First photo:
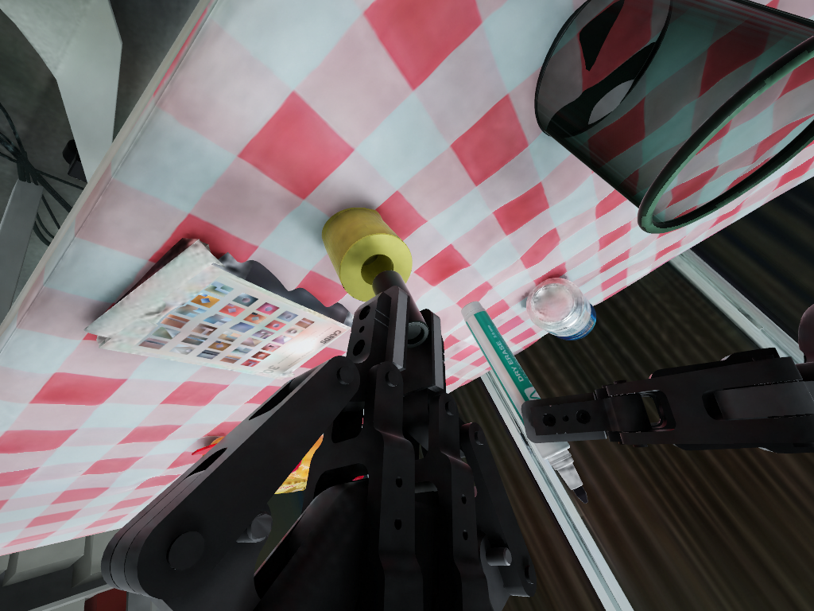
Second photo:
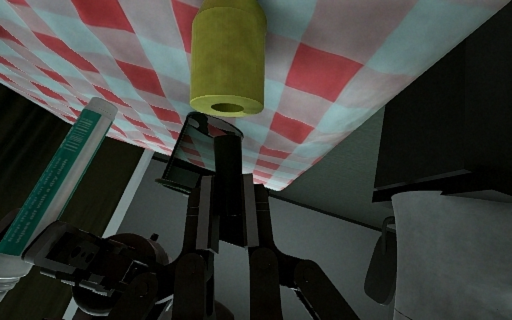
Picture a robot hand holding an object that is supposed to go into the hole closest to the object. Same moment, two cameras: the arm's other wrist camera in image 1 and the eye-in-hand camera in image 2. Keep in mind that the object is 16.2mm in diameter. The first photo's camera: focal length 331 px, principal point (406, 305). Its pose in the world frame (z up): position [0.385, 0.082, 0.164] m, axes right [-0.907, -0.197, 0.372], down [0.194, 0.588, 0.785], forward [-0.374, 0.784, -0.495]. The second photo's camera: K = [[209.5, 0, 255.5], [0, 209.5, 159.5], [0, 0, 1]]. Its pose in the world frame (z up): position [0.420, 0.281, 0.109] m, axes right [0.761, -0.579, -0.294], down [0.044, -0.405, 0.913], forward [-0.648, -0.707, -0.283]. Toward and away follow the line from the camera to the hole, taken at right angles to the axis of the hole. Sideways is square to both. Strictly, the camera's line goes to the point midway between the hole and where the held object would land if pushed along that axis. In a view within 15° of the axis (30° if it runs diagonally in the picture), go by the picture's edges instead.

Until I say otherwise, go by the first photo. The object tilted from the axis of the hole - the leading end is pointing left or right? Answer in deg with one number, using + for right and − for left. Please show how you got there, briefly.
Leading end at (387, 284)
30 mm back along its center line: (403, 316)
If it were straight, that would be at (409, 316)
The difference has a component of 5.1 px left
At about 2.27 px/mm, that's 5.1 / 2.27 = 2.2 mm
Its rear end leans asin(2.2 / 30) = 4° that way, so its leading end points right
=> +4

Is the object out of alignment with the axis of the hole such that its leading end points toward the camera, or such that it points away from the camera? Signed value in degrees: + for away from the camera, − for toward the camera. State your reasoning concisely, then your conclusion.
If it were straight, the object would be seen about 35° from end-on
It's seen about 32° from end-on
Its rear end leans 35 - 32 = 3° toward the camera, so its leading end points away from the camera
=> +3
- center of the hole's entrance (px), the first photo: (377, 270)
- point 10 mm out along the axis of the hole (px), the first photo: (383, 278)
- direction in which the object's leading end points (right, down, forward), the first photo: [-0.29, -0.53, 0.80]
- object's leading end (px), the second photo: (227, 137)
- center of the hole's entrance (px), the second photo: (227, 108)
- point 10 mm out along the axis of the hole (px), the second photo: (227, 125)
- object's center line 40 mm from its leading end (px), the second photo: (230, 207)
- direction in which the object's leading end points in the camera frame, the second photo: [-0.05, -0.99, 0.09]
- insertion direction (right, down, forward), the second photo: [0.02, -1.00, 0.03]
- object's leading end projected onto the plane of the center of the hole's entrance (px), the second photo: (228, 108)
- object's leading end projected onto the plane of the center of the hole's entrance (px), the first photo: (377, 269)

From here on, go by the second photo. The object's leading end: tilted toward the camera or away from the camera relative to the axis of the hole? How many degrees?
away, 4°

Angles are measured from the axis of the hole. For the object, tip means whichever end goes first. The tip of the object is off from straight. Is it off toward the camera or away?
away
